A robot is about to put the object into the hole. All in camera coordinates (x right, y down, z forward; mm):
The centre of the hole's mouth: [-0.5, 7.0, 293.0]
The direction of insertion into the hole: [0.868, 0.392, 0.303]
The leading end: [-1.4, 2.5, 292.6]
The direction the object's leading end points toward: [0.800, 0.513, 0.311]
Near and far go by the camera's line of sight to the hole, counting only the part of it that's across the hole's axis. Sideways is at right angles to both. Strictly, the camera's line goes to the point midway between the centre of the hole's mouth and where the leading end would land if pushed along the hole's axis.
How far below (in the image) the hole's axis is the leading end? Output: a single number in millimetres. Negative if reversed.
-4
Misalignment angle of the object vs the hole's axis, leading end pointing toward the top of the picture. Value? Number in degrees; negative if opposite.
-8
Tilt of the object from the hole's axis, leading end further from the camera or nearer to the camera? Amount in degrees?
1° further
